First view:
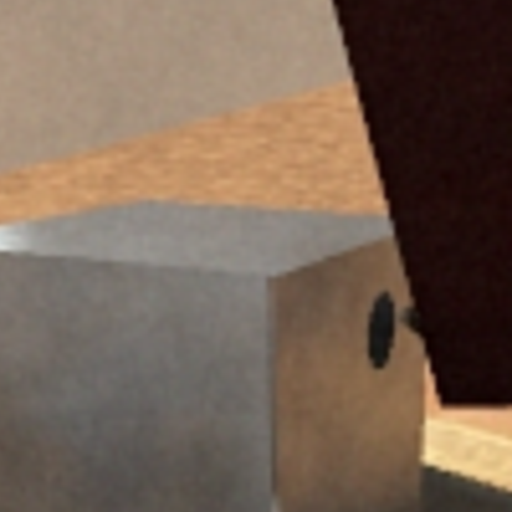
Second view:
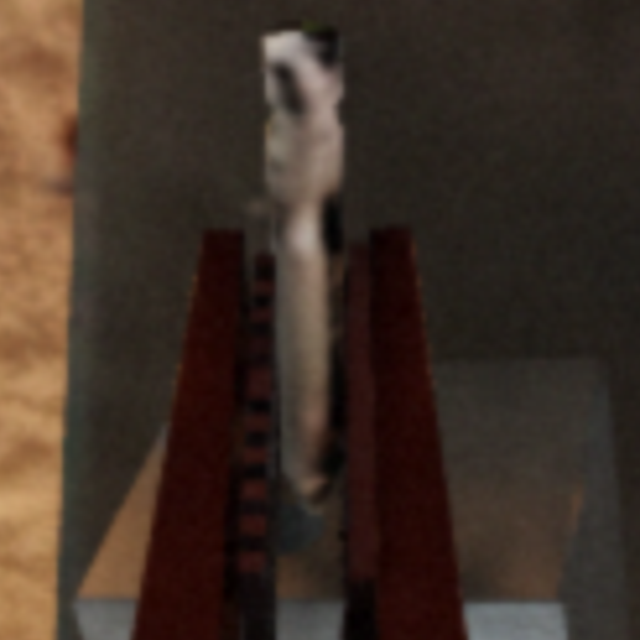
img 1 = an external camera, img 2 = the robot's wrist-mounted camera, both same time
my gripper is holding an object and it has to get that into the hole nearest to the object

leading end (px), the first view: (402, 315)
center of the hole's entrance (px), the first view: (381, 331)
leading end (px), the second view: (314, 510)
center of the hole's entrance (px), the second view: (278, 529)
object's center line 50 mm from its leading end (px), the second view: (302, 46)
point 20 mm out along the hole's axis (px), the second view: (244, 369)
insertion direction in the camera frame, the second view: [0.15, 0.83, 0.54]
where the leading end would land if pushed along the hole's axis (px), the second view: (321, 548)
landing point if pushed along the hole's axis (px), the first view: (366, 312)

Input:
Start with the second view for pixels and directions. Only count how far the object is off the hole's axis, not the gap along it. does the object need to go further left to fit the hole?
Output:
yes

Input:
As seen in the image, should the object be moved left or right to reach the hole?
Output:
Left

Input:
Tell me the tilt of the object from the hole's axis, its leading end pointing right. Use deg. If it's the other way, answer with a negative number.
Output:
-8.1

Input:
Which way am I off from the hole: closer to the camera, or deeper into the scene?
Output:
Closer to the camera.

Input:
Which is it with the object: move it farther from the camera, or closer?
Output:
Move it farther from the camera, 5.2 mm.

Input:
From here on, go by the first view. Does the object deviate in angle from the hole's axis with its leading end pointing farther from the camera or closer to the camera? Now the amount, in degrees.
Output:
farther, 7.3°
